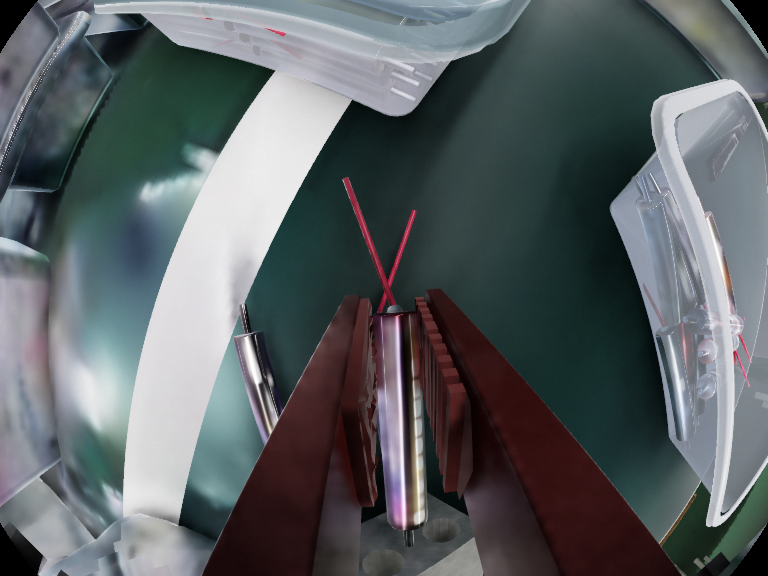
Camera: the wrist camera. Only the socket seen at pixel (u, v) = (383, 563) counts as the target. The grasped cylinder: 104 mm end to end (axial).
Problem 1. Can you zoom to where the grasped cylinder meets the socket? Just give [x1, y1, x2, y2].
[330, 416, 490, 576]
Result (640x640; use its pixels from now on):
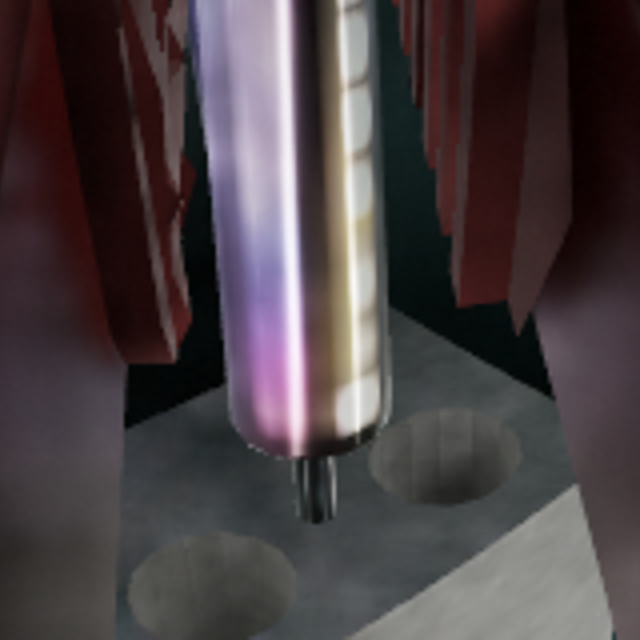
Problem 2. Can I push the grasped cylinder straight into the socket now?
No. Tilt the grasped cylinder's back end 4.1° toward the viewer, pivoting on its leading end. Shift the grasped cylinder 8.3 mm to the left and 2.1 mm toward the viewer. Then push it straight in.
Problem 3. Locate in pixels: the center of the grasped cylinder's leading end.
(316, 514)
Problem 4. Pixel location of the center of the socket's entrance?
(212, 588)
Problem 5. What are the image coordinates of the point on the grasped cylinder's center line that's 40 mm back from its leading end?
(286, 58)
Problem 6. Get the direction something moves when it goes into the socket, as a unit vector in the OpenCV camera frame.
[0.09, 1.00, -0.01]
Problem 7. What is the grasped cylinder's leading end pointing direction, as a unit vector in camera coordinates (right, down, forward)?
[0.07, 0.99, -0.08]
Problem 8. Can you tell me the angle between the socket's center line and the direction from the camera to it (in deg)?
39.9°
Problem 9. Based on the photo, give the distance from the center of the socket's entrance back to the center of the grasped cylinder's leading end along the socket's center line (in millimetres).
5.5 mm
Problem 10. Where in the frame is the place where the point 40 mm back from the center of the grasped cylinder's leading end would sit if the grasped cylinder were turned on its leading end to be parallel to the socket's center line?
(276, 78)
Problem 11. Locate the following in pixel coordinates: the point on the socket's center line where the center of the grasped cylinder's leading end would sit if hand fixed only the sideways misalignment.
(205, 545)
